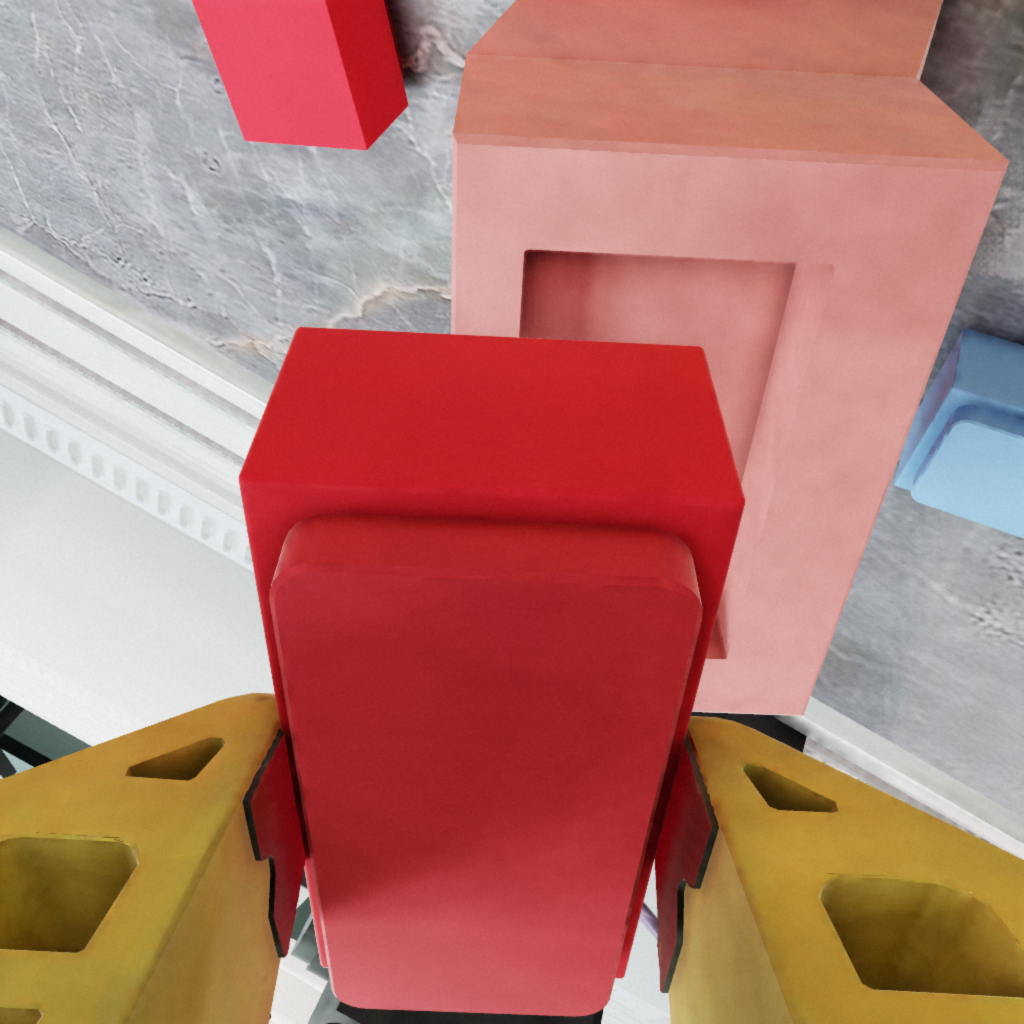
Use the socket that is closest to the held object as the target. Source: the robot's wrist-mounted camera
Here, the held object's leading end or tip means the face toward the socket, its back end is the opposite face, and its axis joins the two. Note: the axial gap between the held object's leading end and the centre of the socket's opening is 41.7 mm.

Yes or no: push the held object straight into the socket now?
No. Move the held object 19 mm right and 17 mm farther from the camera. Then push it straight in.

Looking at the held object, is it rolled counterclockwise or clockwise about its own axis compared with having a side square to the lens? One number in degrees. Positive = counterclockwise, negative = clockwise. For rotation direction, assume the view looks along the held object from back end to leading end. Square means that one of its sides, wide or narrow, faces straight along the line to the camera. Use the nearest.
0
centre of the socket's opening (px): (641, 488)
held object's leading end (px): (488, 625)
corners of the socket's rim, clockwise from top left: (524, 249), (836, 264), (726, 659), (500, 650)
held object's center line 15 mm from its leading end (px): (482, 752)
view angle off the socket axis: 38°
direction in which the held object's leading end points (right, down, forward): [0.02, -0.63, 0.77]
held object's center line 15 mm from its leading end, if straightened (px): (483, 751)
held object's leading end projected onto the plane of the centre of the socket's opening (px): (497, 395)
